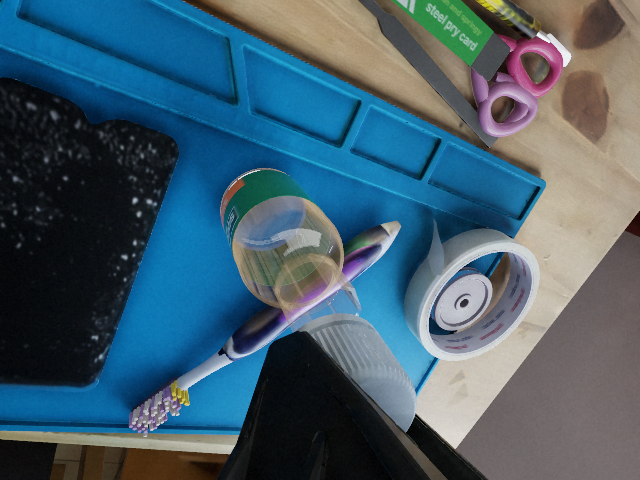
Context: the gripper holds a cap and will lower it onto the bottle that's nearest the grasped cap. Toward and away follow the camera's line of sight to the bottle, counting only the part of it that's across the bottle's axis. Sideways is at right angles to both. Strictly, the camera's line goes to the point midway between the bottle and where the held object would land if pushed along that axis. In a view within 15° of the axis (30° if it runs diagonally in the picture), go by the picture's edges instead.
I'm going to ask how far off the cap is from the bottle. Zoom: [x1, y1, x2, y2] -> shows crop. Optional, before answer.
[190, 200, 430, 440]
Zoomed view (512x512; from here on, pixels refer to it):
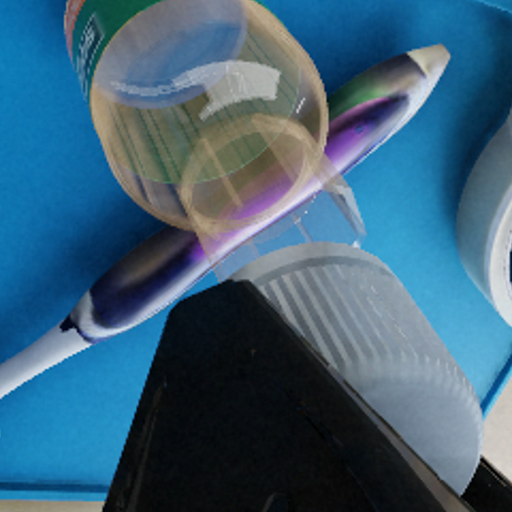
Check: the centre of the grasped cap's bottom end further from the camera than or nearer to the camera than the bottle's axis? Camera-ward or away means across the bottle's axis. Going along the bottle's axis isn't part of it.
nearer
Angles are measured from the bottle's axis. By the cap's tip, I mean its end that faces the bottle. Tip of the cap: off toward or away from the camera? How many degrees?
Away, 3°
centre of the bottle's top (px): (290, 246)
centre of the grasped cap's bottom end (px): (296, 342)
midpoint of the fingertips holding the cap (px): (348, 337)
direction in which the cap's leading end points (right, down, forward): [-0.31, -0.41, 0.86]
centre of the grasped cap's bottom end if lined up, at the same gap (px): (347, 343)
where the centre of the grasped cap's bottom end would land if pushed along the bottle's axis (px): (245, 243)
